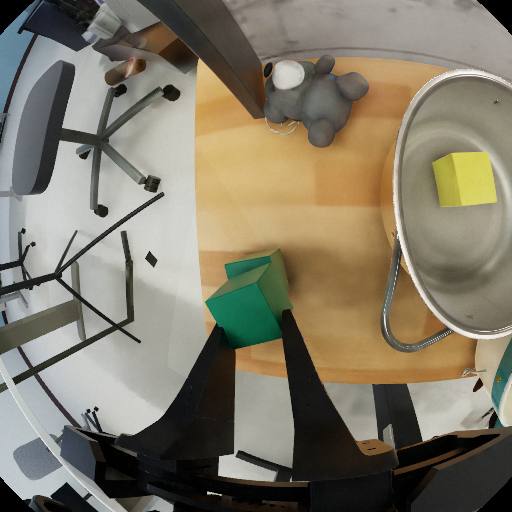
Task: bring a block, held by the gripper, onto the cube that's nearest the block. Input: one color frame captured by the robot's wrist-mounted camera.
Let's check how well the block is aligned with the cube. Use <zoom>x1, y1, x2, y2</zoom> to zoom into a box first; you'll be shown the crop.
<zoom>150, 220, 300, 370</zoom>
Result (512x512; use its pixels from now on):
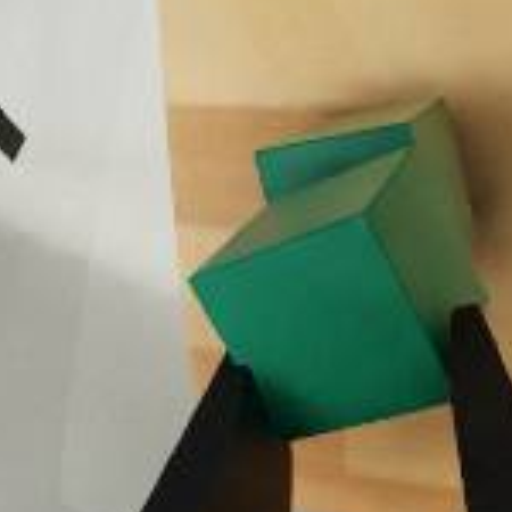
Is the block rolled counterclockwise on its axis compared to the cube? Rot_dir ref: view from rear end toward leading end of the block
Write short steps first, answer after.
Across its leading end, its midline runs from (336, 174) to (413, 324)
Matched to the cube, that would run from (353, 169) to (397, 327)
So it's rolled about 12° counterclockwise
Final answer: Yes
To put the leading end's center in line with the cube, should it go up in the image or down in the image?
Up
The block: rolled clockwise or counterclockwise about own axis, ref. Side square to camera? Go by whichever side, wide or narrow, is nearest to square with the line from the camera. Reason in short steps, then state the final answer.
Across its leading end, its midline runs from (336, 174) to (413, 324)
Square to the camera, that would run from (302, 204) to (450, 298)
So it's rolled about 34° clockwise
Final answer: Clockwise
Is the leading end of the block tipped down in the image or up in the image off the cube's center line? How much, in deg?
Up, 5°
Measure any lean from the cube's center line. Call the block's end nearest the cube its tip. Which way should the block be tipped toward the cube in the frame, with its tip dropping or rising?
dropping
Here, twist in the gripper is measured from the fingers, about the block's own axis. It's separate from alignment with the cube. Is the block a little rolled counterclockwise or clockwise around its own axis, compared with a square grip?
Counterclockwise
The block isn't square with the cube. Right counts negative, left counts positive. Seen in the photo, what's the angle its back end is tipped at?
-2°
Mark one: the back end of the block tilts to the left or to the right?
right
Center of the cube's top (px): (346, 219)
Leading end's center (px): (376, 251)
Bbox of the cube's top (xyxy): [250, 121, 445, 306]
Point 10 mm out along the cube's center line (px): (325, 237)
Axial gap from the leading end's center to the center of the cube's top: 4.2 mm
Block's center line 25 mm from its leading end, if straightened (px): (322, 310)
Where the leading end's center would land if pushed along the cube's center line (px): (383, 243)
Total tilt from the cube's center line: 6°
